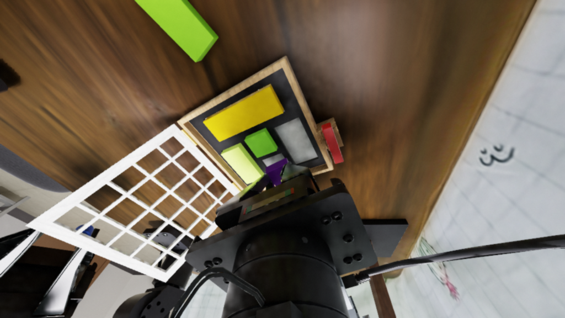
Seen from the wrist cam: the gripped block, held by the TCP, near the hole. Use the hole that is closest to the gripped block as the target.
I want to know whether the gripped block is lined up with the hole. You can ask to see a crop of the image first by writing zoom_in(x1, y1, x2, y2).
zoom_in(240, 130, 340, 230)
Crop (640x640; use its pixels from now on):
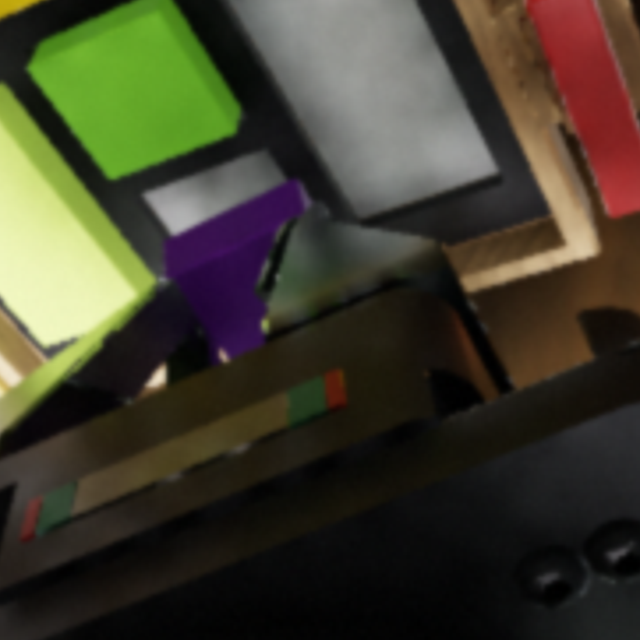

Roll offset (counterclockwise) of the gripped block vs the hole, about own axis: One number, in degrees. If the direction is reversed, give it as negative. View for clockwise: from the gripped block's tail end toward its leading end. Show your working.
Across its leading end, its midline runs from (198, 287) to (329, 226)
Matched to the hole, that would run from (198, 287) to (329, 226)
So it's rolled about 0°
=> 0

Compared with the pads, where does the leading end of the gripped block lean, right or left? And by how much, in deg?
Can't tell exactly from this view: probably between 12° left and 55° right. I'd look again from closer, or from another side.

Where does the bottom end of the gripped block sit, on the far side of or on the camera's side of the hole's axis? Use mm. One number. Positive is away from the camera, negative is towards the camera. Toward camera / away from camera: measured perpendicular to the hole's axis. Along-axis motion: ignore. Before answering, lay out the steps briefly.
Leading end at (263, 257), hole at (234, 227)
Gap along the axis ≈ 14.8 mm
Pushed straight in, it lands at (269, 206)
Its miss has a component of 25.8 px towards the camera
Scale that way ≈ 3.86 px/mm
Offset = 25.8 / 3.86 = 6.7 mm
=> -6.7

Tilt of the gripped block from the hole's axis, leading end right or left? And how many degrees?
Left, 11°

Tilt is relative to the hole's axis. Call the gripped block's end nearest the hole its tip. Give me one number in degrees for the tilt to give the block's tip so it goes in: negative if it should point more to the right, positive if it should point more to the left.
-11°

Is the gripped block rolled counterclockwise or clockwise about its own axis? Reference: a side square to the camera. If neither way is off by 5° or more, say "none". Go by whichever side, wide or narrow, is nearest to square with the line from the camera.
Counterclockwise

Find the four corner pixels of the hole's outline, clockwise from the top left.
(131, 197), (266, 147), (335, 256), (206, 298)

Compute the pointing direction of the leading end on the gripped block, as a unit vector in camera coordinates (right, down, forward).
[-0.11, -0.59, 0.80]

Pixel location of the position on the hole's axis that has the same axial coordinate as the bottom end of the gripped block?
(226, 278)
